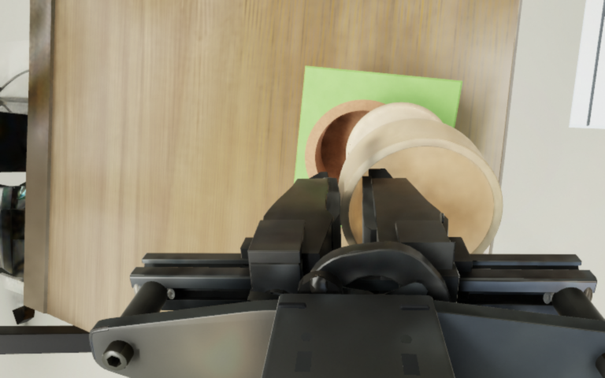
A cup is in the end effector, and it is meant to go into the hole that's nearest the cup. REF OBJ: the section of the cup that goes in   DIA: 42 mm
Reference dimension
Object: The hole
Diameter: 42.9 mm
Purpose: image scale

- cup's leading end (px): (397, 153)
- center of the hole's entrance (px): (361, 157)
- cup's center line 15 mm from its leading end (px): (402, 165)
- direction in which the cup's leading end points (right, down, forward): [0.08, -0.40, 0.91]
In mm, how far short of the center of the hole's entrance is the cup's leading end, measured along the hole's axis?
Can't tell exactly from nearly end-on: probably 17 to 39 mm. A look from the side would help.
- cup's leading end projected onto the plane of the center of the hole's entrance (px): (394, 147)
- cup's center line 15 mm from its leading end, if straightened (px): (400, 158)
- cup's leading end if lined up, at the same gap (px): (361, 164)
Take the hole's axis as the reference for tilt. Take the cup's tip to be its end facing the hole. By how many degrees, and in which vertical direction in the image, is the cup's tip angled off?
11.6° up
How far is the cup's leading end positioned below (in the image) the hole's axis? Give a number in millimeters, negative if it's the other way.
-5.1
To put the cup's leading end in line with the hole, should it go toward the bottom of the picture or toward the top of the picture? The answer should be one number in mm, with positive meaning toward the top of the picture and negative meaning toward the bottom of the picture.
-5.1
